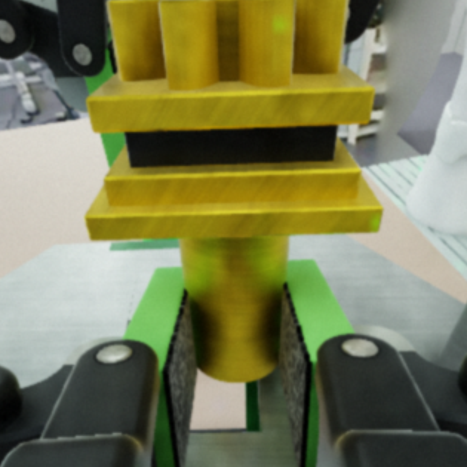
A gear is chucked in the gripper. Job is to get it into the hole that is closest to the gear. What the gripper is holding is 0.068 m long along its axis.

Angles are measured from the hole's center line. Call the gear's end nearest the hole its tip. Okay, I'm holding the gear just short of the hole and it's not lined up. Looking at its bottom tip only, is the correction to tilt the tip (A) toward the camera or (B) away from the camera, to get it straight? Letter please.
B
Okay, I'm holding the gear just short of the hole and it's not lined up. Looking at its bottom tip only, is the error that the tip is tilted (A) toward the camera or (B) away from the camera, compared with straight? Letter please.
A
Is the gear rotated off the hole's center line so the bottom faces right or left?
Left
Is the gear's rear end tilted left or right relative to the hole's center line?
Right
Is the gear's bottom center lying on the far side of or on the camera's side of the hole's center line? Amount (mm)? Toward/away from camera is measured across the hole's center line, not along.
Camera's side, 2.0 mm
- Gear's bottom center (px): (237, 351)
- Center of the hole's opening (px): (187, 369)
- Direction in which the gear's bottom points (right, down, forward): [0.03, 0.76, 0.65]
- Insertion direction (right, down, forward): [0.05, 0.64, 0.76]
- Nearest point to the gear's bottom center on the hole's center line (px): (183, 352)
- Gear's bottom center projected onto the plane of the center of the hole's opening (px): (238, 369)
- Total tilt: 9 deg
